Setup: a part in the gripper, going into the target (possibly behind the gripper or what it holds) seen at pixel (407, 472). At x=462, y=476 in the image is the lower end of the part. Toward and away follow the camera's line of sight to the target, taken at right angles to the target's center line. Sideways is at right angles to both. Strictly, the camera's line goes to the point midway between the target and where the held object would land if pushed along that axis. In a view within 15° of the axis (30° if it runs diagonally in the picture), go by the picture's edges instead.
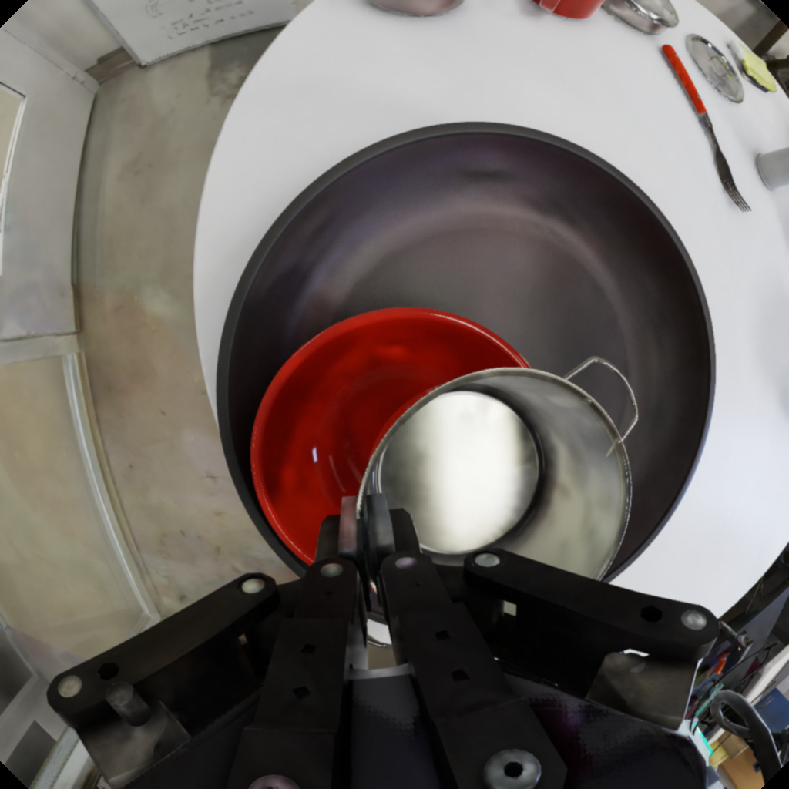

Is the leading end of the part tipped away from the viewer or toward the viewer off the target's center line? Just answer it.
away
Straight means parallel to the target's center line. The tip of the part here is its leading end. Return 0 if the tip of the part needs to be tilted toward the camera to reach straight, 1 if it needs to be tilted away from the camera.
0
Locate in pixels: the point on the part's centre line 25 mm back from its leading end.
x=475, y=489
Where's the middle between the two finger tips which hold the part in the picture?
x=366, y=517
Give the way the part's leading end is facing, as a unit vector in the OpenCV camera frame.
[-0.04, 0.00, 1.00]
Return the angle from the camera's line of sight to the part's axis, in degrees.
18
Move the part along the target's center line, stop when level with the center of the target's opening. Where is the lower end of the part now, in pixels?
x=457, y=467
